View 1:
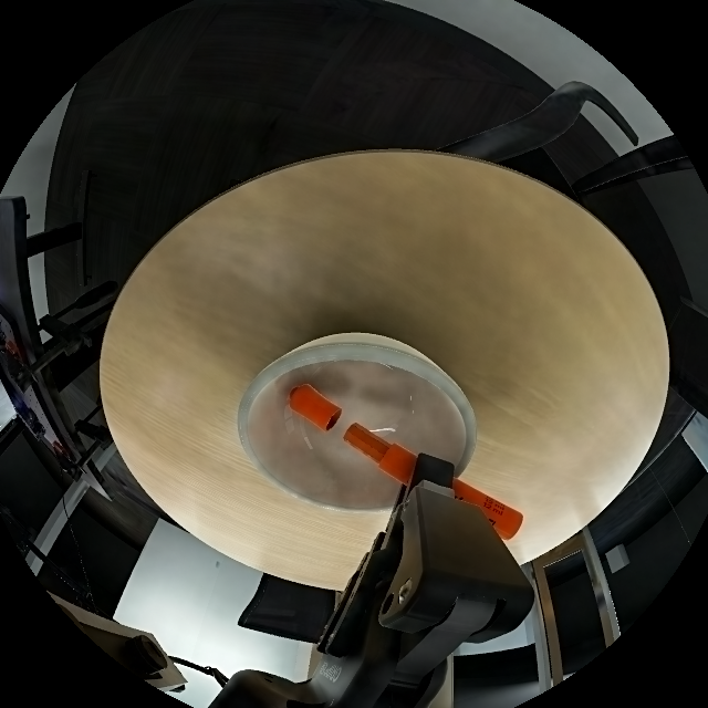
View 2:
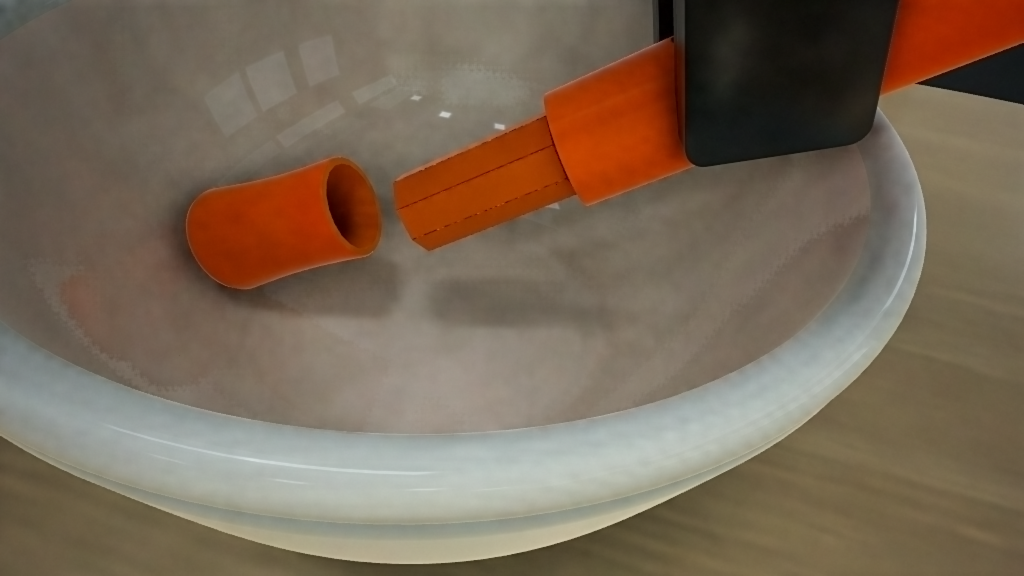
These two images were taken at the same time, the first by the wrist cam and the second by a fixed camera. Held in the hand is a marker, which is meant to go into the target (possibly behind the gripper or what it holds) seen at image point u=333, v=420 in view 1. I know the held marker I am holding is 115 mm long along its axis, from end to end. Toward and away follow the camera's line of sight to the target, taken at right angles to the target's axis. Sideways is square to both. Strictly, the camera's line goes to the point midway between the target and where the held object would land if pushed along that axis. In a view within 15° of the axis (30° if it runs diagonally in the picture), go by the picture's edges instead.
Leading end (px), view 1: (350, 431)
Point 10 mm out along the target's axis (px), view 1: (347, 429)
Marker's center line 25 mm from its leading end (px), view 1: (384, 453)
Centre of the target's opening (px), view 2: (354, 206)
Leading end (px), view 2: (416, 212)
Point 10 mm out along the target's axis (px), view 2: (404, 192)
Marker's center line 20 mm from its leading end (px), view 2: (525, 167)
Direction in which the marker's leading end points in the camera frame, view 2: [-0.90, 0.31, 0.31]
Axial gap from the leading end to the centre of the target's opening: 11.6 mm
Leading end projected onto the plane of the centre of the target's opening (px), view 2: (357, 228)
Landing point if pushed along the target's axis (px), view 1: (334, 421)
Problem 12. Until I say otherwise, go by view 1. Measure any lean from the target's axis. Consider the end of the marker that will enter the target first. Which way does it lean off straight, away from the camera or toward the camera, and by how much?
Away from the camera, 7°
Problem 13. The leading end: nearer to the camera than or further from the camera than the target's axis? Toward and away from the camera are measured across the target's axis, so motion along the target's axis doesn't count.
Further
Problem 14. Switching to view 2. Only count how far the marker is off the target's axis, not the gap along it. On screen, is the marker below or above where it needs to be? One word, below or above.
below
